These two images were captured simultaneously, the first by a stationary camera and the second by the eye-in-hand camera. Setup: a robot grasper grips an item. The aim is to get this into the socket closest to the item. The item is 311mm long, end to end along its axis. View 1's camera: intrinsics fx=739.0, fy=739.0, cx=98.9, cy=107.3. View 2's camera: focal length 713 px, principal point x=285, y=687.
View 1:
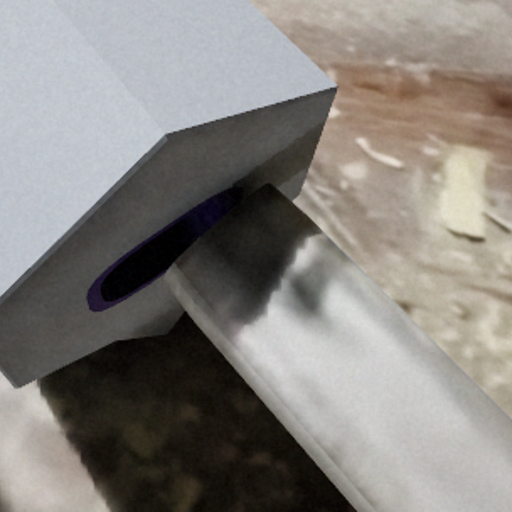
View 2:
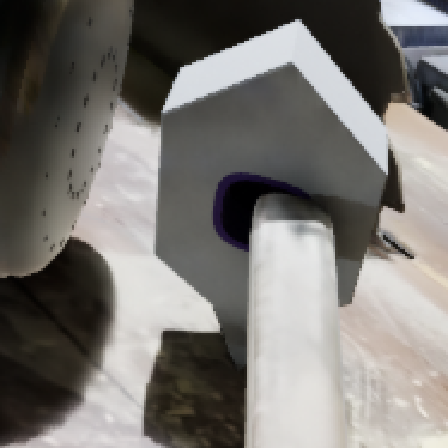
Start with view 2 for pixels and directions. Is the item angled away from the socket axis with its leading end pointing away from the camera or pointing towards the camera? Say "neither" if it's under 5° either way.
towards
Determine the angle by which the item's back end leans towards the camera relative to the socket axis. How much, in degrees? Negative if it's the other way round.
-7
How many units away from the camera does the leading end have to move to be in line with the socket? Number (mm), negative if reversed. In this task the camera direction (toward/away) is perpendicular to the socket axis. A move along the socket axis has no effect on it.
1.8
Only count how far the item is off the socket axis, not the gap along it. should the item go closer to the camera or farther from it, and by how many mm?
farther from the camera, 1.8 mm
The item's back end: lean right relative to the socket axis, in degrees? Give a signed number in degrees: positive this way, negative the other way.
6
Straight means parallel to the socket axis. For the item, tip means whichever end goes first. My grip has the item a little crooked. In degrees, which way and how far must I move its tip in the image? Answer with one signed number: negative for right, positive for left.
-6°
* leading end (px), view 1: x=214, y=229
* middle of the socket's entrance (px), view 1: x=167, y=250
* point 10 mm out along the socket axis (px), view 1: x=202, y=295
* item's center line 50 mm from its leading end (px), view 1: x=442, y=471
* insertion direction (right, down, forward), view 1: [-0.55, -0.69, 0.48]
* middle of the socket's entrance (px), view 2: x=264, y=218
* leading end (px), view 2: x=291, y=221
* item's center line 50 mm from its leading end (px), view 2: x=294, y=323
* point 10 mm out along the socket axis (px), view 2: x=262, y=232
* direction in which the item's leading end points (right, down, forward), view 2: [-0.02, -0.89, 0.45]
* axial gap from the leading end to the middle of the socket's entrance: 2.3 mm
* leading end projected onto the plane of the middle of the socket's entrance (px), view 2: x=291, y=217
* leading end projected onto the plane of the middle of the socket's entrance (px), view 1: x=206, y=219
